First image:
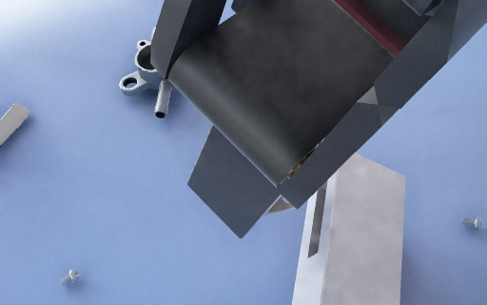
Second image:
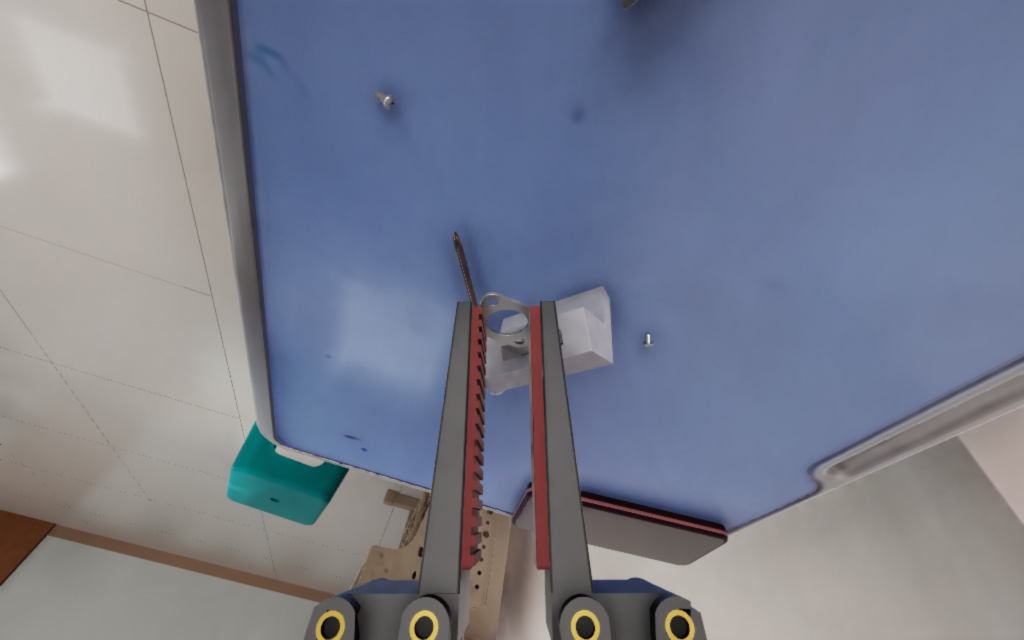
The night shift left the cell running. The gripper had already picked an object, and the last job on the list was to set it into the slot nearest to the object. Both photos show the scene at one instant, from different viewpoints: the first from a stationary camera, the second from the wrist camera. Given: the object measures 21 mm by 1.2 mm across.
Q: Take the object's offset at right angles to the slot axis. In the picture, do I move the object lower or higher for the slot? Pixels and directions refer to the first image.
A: Move it lower in the picture.

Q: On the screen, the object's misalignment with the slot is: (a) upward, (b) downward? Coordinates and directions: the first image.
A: (a) upward

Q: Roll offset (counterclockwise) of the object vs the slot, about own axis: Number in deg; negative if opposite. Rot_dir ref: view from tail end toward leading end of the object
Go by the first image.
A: +1.2

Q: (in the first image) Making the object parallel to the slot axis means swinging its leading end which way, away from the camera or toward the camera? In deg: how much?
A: 19.6° away

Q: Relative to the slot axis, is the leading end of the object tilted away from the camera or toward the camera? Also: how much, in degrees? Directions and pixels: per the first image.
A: 19.6° toward

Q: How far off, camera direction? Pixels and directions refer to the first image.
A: 1.4 mm too close to the camera.

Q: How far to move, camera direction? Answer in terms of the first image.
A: 1.4 mm away from the camera.

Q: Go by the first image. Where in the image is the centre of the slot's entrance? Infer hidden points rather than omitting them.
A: (317, 217)

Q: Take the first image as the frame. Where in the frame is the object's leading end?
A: (299, 203)

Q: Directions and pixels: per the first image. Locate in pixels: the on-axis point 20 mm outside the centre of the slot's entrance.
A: (260, 193)

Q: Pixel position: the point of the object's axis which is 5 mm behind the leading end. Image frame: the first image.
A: (283, 197)

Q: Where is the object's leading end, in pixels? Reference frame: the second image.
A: (523, 345)

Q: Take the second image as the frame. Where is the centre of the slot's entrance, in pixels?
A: (530, 345)

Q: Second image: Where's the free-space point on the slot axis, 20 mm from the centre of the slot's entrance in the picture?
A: (503, 332)

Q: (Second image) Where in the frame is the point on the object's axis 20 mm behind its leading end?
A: (501, 313)

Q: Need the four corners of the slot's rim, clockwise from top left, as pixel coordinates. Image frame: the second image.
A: (500, 346), (560, 328), (563, 344), (502, 361)

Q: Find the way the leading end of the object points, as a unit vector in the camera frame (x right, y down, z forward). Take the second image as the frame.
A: [0.38, 0.57, 0.73]

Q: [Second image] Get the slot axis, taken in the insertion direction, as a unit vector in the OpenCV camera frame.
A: [0.49, 0.26, 0.83]

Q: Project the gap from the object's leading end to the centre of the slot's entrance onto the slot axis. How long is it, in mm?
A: 8.1 mm

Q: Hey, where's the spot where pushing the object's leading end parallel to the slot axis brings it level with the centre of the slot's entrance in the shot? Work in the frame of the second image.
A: (533, 350)

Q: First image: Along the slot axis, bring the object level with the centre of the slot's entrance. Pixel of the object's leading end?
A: (321, 212)
